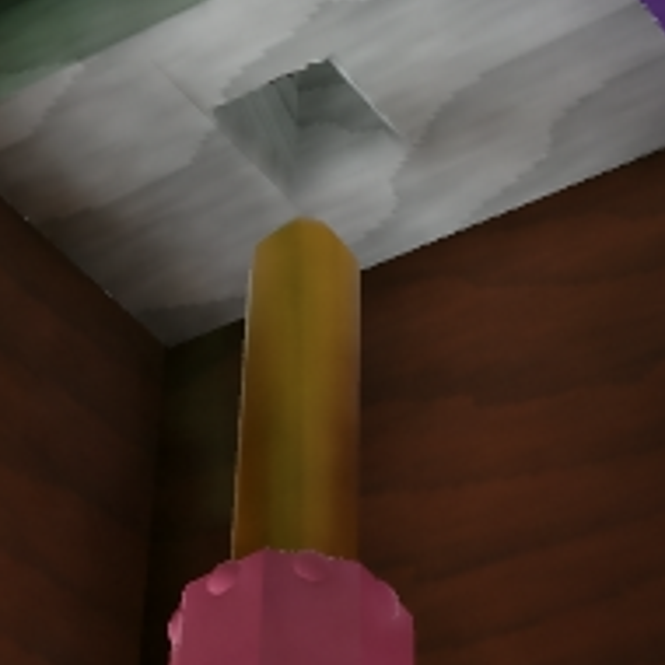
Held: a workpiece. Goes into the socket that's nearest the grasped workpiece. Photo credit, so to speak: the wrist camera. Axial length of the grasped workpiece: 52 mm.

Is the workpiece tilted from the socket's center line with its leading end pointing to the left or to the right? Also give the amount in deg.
0°
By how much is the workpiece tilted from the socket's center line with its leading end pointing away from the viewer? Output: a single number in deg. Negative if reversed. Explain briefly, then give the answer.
If it were straight, the workpiece would be seen about 49° from end-on
It's seen about 40° from end-on
Its back end leans 49 - 40 = 9° toward the viewer, so its leading end points away from the viewer
So: 9
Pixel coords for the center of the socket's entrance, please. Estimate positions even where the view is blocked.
(310, 129)
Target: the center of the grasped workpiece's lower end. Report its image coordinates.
(305, 236)
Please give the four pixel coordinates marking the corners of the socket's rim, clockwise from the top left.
(214, 113), (330, 62), (404, 144), (291, 192)
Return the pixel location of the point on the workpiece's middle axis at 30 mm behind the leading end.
(291, 639)
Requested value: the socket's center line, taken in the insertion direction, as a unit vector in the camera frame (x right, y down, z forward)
[0.03, -0.72, 0.70]
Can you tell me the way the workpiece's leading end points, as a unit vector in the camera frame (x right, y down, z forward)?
[0.02, -0.60, 0.80]
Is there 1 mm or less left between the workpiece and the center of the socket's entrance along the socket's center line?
no
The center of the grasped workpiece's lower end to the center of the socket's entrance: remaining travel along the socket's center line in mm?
8.9 mm
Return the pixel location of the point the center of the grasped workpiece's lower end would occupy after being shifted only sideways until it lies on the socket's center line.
(306, 239)
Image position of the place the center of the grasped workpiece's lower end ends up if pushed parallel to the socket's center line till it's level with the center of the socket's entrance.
(308, 125)
